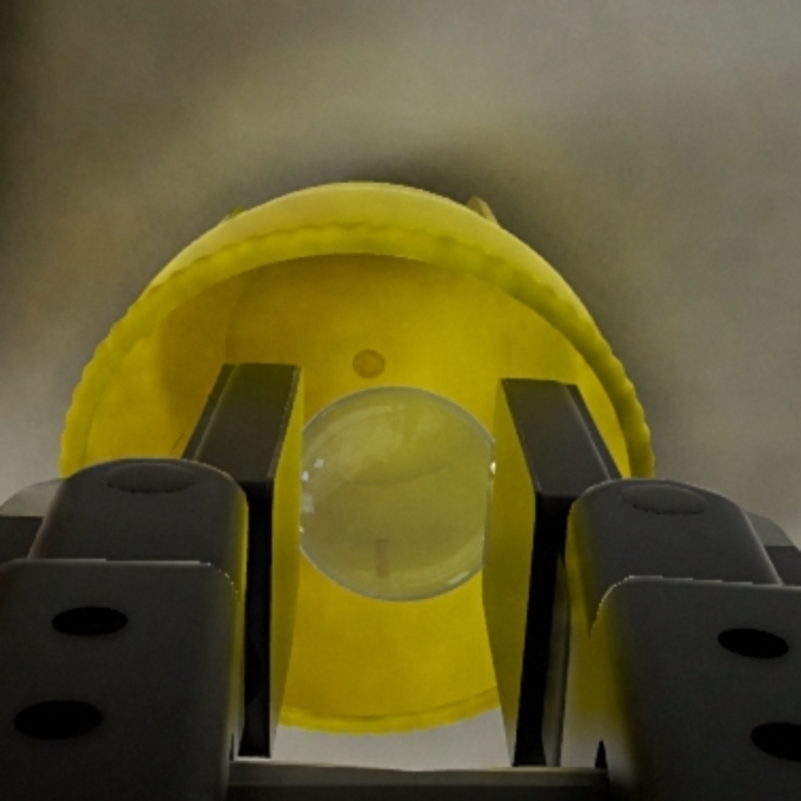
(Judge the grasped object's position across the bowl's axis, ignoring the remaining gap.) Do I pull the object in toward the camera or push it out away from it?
Push it out away from the camera, 5.8 mm.

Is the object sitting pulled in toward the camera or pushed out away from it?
Pulled in toward the camera, 5.8 mm.

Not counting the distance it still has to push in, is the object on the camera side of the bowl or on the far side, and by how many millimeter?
On the camera side, 5.8 mm.

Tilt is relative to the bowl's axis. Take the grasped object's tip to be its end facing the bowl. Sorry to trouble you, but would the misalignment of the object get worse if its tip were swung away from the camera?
Yes

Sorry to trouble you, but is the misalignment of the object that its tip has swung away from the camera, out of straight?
Yes

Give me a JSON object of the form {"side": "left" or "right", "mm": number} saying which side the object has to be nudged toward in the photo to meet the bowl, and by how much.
{"side": "left", "mm": 3.5}
